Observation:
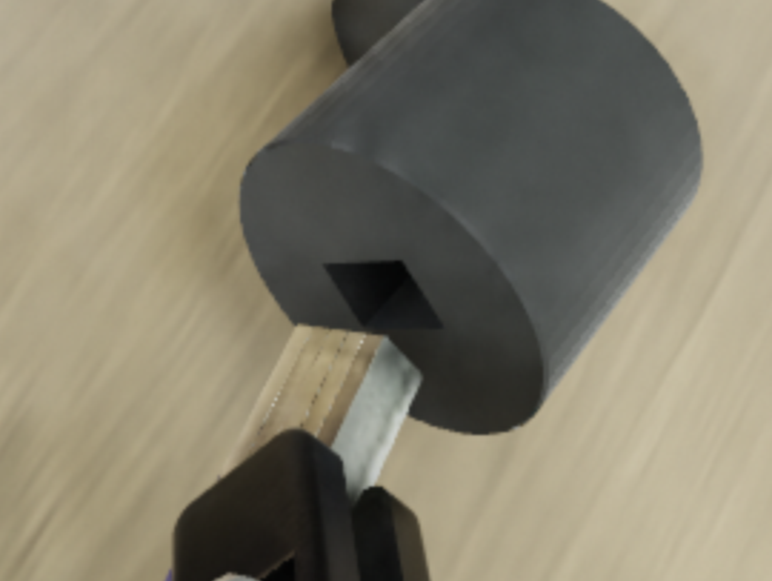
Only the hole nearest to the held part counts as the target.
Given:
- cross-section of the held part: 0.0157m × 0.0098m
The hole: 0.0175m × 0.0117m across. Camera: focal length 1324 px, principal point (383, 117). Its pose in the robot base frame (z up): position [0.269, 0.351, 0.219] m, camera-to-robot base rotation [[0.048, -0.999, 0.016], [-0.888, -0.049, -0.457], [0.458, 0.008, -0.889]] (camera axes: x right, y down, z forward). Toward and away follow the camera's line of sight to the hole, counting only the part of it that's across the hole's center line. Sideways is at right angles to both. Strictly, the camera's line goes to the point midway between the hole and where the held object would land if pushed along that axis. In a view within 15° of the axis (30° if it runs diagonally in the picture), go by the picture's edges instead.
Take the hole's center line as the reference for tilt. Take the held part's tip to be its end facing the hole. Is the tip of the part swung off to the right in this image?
No.
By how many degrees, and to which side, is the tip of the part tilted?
15° to the left
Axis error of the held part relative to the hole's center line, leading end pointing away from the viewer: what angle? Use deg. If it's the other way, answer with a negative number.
-5
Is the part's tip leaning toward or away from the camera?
It's leaning toward the camera.
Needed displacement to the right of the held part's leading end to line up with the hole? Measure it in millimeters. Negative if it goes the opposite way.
-3
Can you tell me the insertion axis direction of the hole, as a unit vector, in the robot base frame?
[0.60, -0.76, -0.26]
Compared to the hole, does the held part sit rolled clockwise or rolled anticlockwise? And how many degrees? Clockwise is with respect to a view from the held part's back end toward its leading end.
clockwise, 11 deg
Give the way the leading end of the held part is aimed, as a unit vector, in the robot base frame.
[0.78, -0.56, -0.28]
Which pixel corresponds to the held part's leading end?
(360, 348)
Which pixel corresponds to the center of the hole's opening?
(382, 295)
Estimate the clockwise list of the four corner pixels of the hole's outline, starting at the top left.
(321, 263), (403, 260), (445, 329), (362, 327)
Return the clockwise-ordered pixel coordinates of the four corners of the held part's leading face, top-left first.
(297, 322), (388, 332), (424, 374), (334, 362)
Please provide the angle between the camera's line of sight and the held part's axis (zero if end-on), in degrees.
68 deg
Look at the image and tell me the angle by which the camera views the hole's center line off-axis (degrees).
60 deg
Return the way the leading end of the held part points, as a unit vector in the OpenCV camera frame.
[0.40, -0.76, 0.51]
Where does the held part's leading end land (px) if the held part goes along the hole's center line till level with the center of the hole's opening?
(396, 307)
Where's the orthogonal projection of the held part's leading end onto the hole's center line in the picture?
(345, 335)
